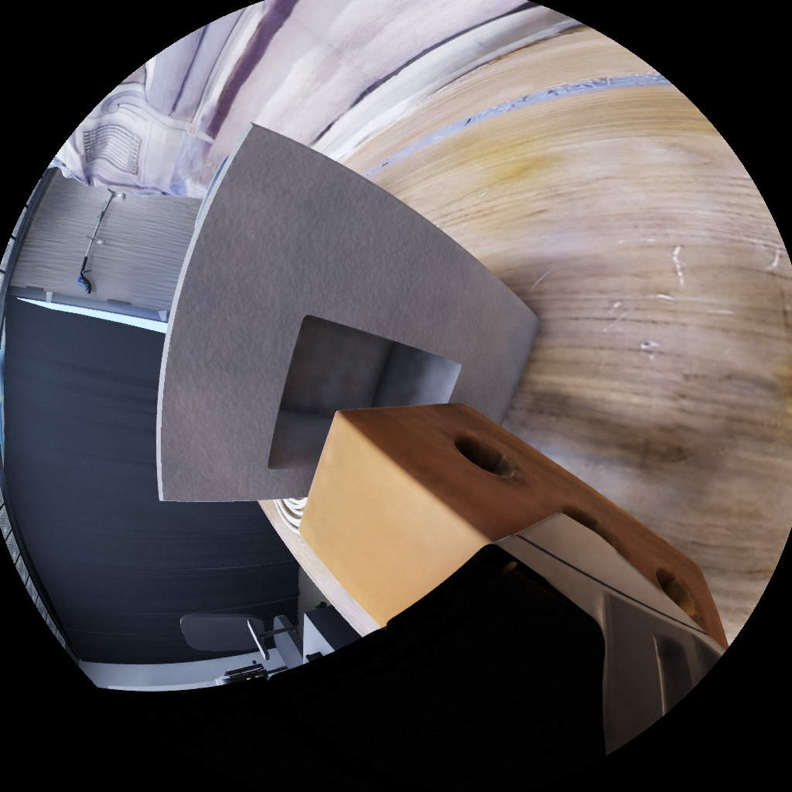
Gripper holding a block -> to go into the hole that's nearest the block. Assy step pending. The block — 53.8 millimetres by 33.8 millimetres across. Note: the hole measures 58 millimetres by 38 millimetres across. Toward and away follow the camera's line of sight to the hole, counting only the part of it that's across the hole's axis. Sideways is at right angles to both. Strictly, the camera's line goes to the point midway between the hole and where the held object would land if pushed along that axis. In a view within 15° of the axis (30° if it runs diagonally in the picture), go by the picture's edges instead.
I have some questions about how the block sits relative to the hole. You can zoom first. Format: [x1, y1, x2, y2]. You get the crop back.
[250, 210, 580, 540]
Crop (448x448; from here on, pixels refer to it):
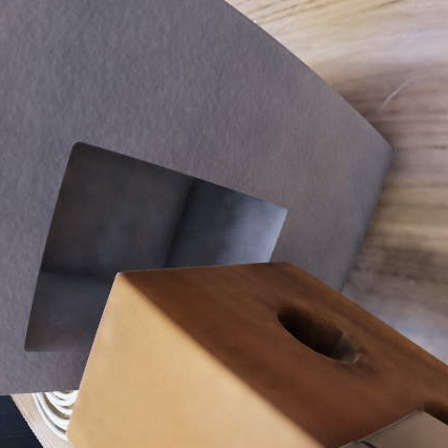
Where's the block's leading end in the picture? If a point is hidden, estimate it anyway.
[192, 336]
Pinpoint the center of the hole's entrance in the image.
[176, 269]
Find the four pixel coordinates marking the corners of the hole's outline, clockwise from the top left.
[74, 140], [288, 209], [236, 342], [23, 351]
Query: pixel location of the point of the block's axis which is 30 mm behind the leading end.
[311, 434]
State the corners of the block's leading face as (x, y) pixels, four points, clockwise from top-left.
[112, 268], [288, 259], [231, 367], [60, 432]
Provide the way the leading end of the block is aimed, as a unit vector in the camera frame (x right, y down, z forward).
[-0.69, -0.49, 0.54]
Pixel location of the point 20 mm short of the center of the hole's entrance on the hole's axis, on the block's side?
[244, 315]
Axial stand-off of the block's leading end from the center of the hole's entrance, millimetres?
9 mm
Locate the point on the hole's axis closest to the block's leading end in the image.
[204, 288]
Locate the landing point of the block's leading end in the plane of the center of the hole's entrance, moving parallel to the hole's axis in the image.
[166, 314]
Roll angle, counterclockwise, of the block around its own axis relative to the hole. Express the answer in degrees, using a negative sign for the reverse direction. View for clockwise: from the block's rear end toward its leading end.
3
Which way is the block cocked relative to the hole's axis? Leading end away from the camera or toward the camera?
Toward
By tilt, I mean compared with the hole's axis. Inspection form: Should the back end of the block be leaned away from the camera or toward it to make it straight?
The back end should be leaned 13° toward the camera.
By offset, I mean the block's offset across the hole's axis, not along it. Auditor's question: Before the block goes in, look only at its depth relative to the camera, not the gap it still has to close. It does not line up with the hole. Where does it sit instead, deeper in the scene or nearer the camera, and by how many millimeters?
Deeper in the scene, 6 mm
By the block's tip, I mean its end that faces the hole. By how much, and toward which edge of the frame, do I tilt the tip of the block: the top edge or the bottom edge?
2° toward the bottom edge
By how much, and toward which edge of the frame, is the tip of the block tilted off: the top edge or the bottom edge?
2° toward the top edge
